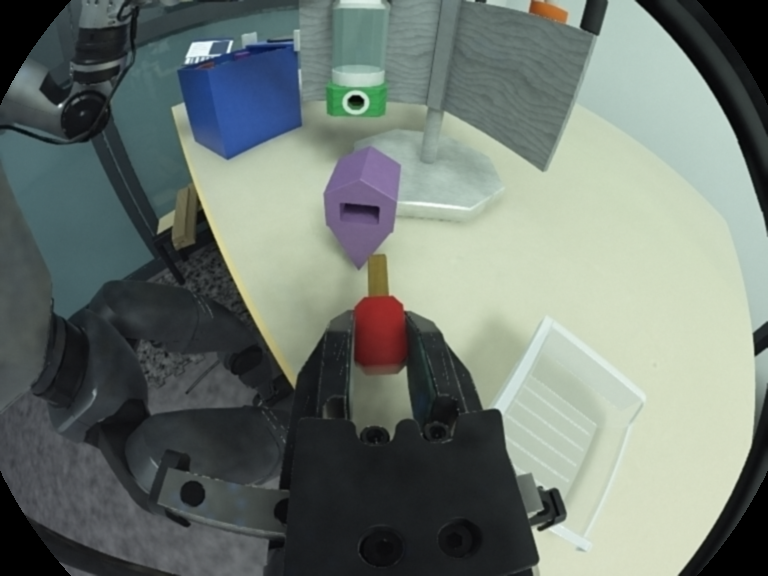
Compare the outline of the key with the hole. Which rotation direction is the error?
Counterclockwise

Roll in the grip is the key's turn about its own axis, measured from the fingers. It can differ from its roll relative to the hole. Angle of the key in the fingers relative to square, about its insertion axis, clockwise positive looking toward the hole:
-5.8°

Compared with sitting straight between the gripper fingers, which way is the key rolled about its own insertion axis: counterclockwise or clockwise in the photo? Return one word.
counterclockwise

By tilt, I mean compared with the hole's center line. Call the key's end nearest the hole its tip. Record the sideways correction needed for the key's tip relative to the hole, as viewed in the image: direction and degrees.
Right, 7.1°

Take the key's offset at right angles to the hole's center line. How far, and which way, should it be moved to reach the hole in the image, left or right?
13.6 mm left

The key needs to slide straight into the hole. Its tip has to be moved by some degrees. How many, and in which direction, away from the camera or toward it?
4.3 degrees, toward the camera.

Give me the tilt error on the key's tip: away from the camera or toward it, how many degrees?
Away from the camera, 4.3°

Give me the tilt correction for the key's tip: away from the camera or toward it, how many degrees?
Toward the camera, 4.3°

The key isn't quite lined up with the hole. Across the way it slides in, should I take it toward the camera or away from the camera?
away
